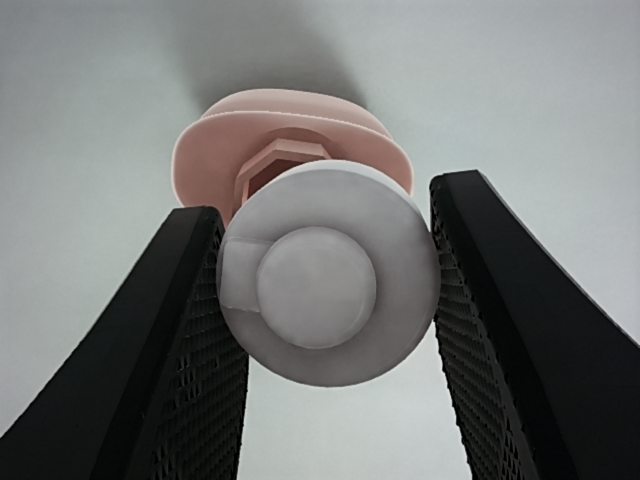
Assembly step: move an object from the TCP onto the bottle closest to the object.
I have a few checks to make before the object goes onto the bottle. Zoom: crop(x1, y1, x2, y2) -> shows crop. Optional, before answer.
crop(220, 150, 530, 460)
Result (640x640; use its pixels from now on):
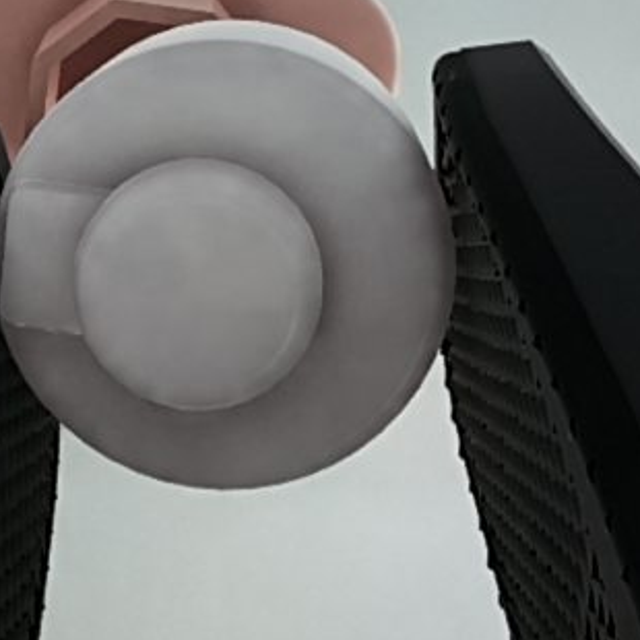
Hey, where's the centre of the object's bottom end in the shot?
[234, 216]
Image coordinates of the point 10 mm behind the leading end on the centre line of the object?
[224, 256]
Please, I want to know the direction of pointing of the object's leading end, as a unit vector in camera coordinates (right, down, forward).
[0.08, -0.20, 0.98]
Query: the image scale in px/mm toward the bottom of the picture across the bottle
12.4
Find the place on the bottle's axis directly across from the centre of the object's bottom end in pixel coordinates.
[143, 196]
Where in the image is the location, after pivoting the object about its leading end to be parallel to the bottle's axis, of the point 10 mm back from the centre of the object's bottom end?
[242, 270]
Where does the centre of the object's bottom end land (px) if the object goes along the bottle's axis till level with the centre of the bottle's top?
[222, 139]
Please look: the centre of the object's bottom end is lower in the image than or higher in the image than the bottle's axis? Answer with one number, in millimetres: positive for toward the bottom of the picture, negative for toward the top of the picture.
1.4
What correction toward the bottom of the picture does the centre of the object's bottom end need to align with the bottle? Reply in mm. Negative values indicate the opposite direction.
-1.4
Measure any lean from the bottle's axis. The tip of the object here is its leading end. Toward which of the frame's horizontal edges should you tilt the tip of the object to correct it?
Toward the top edge
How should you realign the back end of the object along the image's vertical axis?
Tilt it down
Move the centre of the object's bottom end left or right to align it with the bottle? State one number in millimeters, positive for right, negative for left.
-5.8
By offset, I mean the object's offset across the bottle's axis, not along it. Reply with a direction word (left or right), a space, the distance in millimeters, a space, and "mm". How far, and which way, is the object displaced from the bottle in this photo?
right 5.8 mm
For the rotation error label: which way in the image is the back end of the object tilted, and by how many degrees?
Left, 6°
